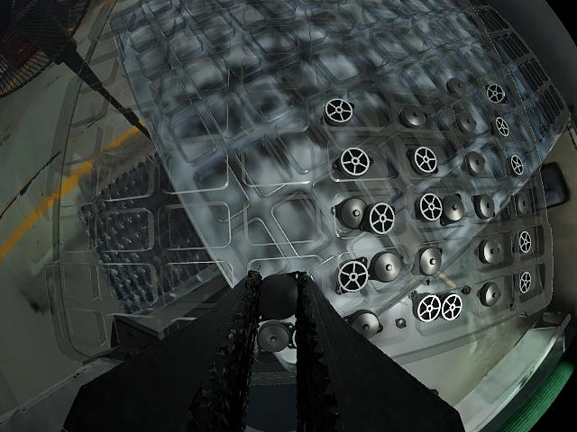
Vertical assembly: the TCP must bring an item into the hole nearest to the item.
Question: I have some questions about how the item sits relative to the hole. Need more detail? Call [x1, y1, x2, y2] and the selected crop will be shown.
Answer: [210, 190, 380, 360]
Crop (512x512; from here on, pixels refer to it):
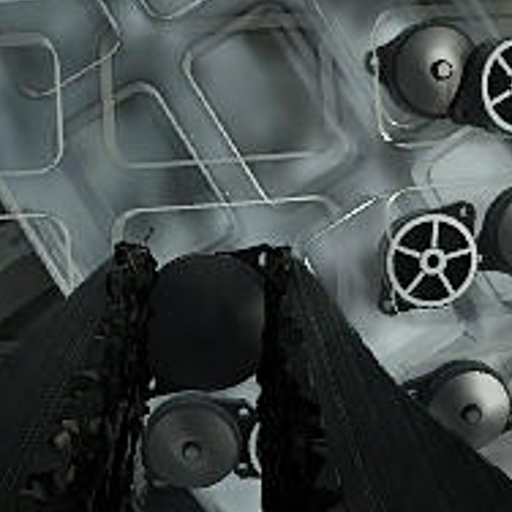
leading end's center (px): [207, 320]
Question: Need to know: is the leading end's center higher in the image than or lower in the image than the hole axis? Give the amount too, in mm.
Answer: lower, 1.7 mm
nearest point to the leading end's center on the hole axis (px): [236, 309]
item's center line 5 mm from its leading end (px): [207, 323]
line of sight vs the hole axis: 8°
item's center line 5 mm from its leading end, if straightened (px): [206, 328]
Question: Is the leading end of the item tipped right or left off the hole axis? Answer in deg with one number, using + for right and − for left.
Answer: 0
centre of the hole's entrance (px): [231, 276]
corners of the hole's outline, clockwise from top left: [106, 209], [344, 192], [354, 337], [119, 355]
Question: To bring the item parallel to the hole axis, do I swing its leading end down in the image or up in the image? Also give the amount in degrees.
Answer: up, 8°
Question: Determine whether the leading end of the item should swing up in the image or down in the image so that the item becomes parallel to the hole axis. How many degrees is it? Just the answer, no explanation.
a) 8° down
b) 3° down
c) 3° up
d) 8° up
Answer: d
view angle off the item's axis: 3°
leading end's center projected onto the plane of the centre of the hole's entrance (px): [208, 285]
